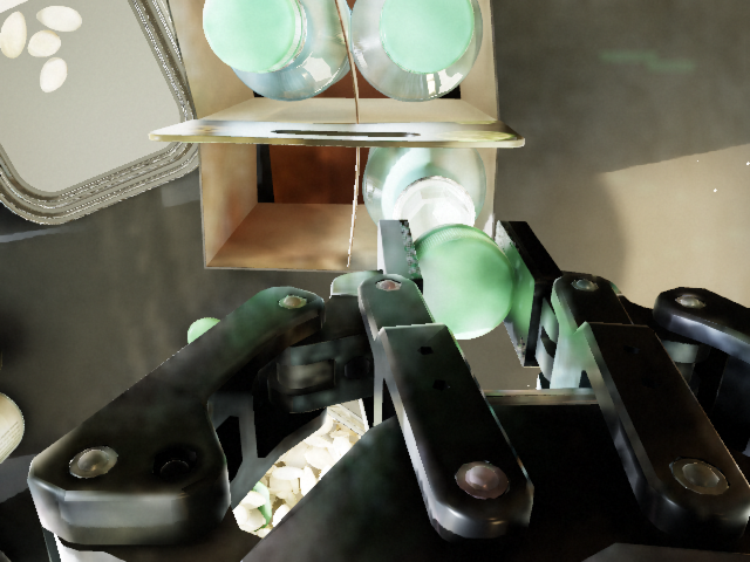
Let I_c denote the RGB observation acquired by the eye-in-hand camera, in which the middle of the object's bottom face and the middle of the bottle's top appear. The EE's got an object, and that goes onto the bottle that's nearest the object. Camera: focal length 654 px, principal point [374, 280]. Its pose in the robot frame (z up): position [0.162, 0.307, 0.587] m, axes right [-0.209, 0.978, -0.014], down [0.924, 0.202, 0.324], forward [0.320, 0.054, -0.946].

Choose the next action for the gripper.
Swing the object's back end 5 deg left, pivoting on its leading end. Shift the object 3.9 mm closer to the camera. Then push it straight on.
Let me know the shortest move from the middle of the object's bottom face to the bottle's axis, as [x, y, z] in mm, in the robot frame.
[-3.2, -2.2, 0.0]
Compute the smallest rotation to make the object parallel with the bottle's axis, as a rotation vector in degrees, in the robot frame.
[3, 4, 0]
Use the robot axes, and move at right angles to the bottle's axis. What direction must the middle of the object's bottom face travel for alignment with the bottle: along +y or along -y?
-y
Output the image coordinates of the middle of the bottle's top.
[437, 230]
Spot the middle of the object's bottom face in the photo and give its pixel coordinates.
[451, 269]
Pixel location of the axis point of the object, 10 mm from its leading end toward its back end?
[457, 280]
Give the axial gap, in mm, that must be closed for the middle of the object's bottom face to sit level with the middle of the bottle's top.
26.5 mm
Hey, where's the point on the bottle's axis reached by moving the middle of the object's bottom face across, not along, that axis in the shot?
[445, 256]
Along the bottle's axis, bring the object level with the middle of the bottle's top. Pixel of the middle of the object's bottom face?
[442, 242]
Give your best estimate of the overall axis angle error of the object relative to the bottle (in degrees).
5
